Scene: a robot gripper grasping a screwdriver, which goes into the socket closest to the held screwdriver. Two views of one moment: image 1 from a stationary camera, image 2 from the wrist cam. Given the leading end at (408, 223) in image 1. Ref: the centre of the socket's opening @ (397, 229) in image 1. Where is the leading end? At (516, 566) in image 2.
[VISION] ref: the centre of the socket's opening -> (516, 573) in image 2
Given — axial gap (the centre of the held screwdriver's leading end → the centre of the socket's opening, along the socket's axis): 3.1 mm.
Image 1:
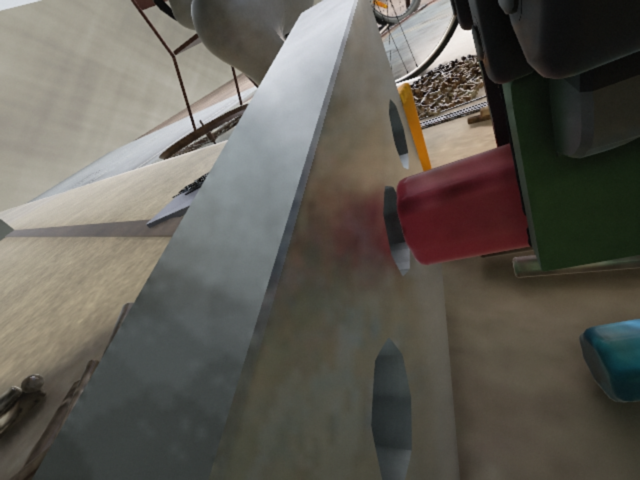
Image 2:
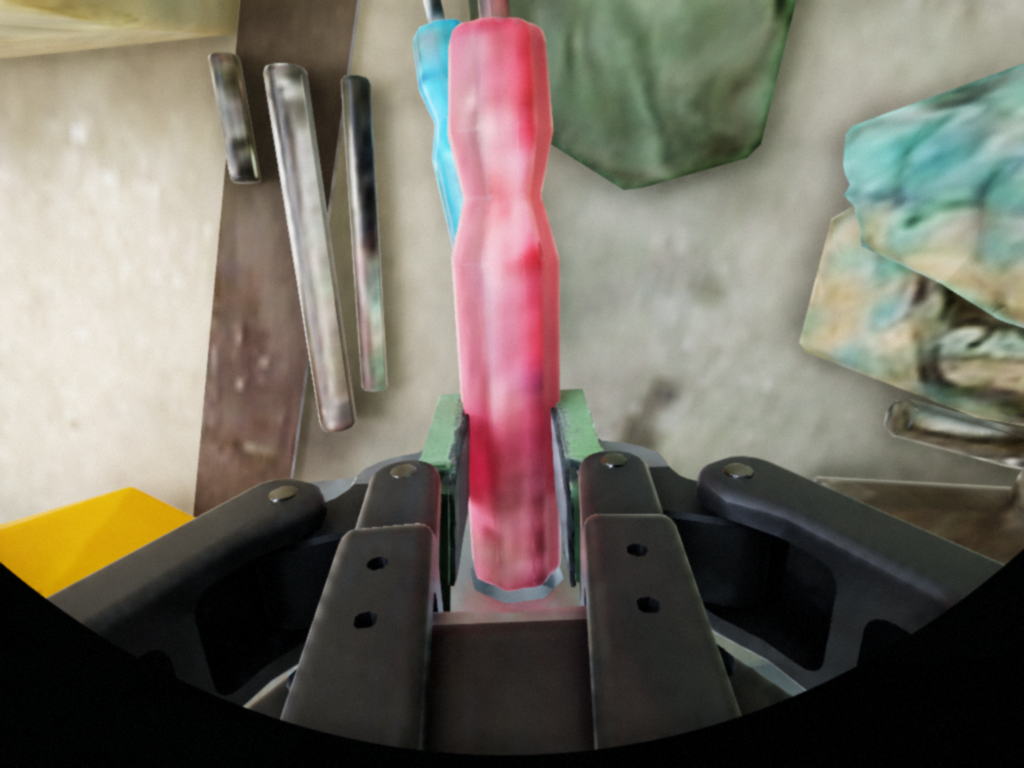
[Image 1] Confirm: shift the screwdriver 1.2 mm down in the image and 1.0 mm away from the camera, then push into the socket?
No. Tilt the screwdriver's tail end 4° down in the image, pivoting on its leading end. Then make that move, and push it straight in.
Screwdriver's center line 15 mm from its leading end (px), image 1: (469, 207)
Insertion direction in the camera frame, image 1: [-0.88, 0.16, 0.45]
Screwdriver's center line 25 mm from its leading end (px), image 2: (512, 483)
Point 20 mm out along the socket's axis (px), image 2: (514, 506)
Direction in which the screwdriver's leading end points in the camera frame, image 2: [0.04, 0.94, 0.33]
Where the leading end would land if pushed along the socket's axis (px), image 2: (516, 576)
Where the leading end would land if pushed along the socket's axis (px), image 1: (396, 225)
